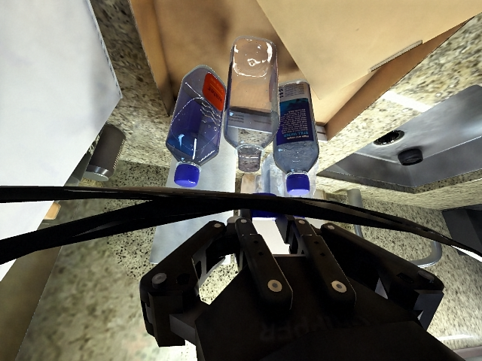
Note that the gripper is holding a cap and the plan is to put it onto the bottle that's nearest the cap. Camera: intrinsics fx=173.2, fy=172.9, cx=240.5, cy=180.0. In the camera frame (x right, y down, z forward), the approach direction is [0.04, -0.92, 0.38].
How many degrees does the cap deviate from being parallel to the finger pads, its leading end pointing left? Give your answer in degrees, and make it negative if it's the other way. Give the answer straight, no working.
-0.2
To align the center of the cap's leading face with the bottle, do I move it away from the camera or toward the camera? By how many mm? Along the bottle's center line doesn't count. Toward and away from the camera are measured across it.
Can't tell exactly from this view: somewhere between 2 mm toward and 9 mm away. A closer look or another angle would help.
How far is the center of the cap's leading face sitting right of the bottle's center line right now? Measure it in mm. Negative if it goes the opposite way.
13
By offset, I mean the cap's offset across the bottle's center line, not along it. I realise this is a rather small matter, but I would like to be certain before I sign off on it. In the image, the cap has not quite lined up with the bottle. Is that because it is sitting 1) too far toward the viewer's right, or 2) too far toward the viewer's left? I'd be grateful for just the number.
1
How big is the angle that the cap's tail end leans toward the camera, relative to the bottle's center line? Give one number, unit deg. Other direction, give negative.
-5.7
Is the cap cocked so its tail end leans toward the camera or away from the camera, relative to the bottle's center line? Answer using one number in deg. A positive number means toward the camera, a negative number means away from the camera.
-5.7
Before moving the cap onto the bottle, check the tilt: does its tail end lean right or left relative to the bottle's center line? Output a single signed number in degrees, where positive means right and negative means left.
1.2
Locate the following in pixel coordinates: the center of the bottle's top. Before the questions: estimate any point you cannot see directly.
(248, 167)
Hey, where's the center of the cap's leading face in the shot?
(261, 195)
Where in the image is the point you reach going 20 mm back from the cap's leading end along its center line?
(262, 216)
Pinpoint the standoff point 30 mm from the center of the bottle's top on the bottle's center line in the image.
(248, 195)
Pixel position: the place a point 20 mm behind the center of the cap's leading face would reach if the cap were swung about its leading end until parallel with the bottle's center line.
(261, 216)
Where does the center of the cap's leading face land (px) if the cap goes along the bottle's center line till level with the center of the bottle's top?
(261, 166)
